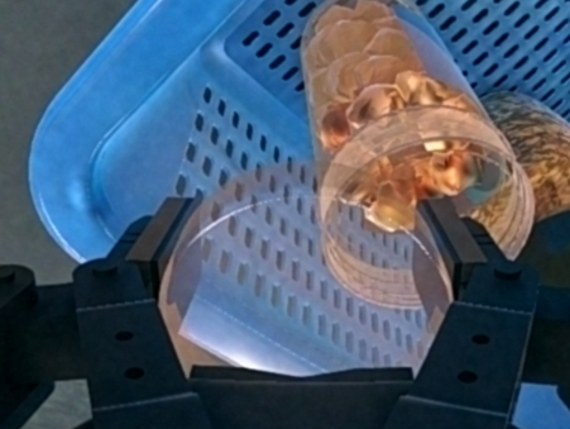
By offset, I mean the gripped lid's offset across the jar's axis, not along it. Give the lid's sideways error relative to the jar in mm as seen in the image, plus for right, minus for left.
-29.8 mm
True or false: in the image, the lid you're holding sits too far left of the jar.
True
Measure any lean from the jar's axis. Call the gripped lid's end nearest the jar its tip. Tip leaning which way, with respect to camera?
Away from the camera.
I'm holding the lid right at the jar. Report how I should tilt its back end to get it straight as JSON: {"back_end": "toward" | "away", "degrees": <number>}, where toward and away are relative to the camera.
{"back_end": "away", "degrees": 15}
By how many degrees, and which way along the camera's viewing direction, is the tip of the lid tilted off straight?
15° away from the camera
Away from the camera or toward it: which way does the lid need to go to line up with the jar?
away
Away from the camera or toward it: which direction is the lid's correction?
Away from the camera.
